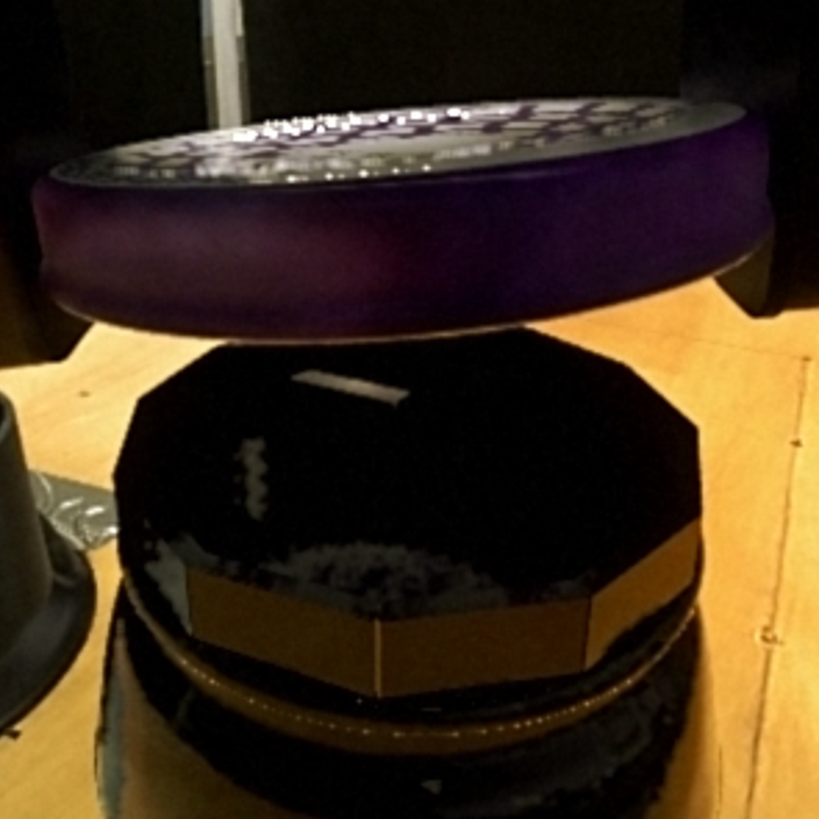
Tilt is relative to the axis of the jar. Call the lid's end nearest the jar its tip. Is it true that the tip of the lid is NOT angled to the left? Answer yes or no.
yes
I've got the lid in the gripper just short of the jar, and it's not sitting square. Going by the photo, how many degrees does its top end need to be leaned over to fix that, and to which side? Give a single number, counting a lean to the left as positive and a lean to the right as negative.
-5°
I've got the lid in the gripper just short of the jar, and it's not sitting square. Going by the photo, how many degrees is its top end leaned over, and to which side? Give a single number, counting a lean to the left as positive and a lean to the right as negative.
5°
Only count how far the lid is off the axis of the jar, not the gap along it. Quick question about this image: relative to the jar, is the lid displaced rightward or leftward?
It's displaced leftward.
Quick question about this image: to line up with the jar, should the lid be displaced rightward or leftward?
It should be displaced rightward.
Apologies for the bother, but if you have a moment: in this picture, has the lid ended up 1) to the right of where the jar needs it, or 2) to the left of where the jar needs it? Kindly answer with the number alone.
2
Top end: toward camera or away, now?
away
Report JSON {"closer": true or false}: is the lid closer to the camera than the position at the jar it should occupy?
{"closer": false}
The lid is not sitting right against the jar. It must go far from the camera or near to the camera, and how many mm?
Near to the camera, by 1 mm.
